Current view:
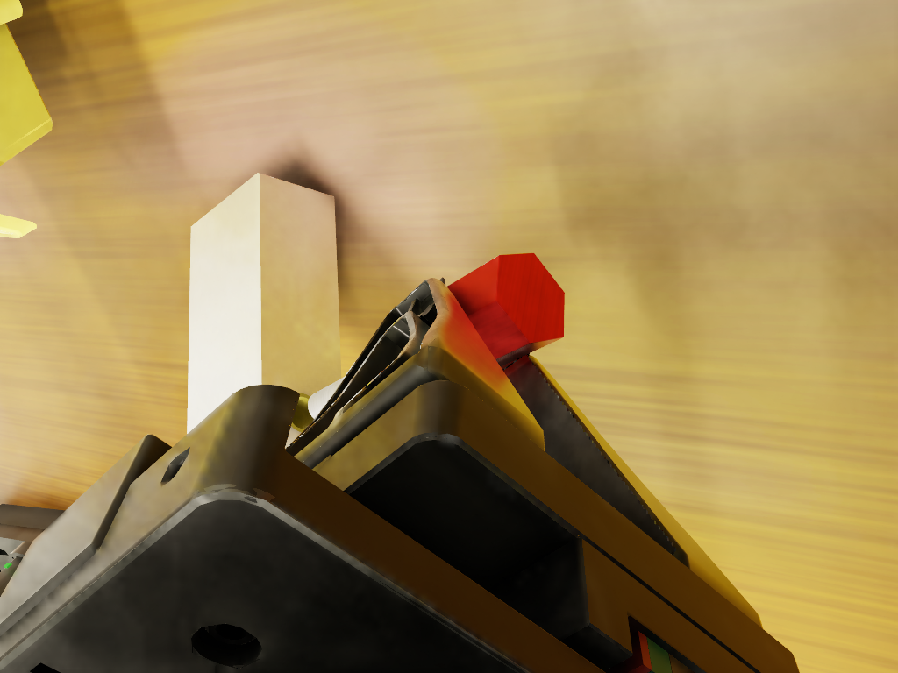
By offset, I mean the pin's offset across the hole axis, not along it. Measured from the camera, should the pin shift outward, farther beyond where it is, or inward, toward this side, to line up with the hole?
Outward

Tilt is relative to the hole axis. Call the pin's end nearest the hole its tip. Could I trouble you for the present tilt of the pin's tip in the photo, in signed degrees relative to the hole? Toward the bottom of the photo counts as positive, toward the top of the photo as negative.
+4°

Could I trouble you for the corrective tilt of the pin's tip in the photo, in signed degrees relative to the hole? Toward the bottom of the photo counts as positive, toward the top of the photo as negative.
-4°

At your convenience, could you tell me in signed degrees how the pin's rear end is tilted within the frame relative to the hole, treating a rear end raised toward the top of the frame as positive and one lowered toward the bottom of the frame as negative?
+4°
